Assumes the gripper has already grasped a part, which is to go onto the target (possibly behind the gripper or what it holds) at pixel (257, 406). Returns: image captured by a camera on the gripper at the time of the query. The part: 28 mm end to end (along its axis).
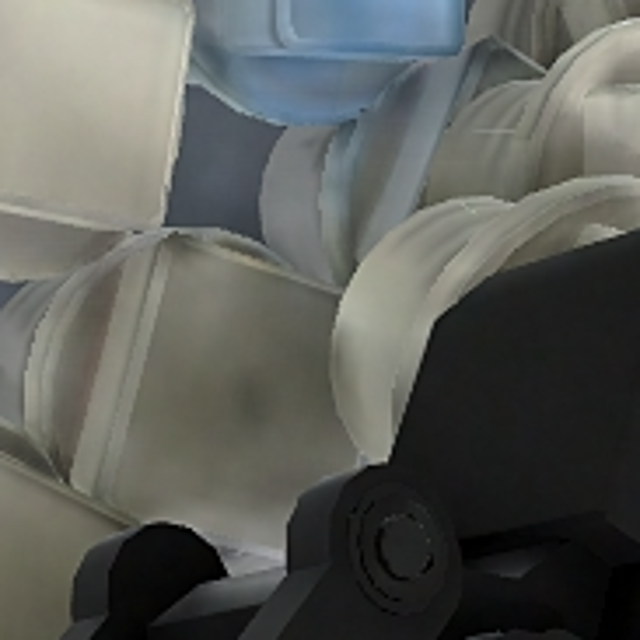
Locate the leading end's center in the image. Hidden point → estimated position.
(455, 341)
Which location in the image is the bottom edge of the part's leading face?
(426, 485)
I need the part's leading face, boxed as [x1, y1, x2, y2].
[322, 193, 581, 486]
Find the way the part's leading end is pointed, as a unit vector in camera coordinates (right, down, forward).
[-0.53, -0.25, 0.81]
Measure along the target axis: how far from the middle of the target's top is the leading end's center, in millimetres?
22.0 mm
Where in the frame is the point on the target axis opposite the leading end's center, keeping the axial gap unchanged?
(429, 427)
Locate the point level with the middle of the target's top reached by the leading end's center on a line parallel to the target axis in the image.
(281, 329)
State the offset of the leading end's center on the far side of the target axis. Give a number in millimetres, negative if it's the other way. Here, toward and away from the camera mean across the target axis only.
1.4
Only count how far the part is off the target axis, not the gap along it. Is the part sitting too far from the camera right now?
Yes
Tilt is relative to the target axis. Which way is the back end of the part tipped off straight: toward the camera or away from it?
The back end is tipped toward the camera.
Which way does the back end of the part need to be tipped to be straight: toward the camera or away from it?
The back end needs to be tipped away from the camera.
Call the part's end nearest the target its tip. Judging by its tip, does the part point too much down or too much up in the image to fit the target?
up
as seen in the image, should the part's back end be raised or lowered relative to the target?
it should be raised.
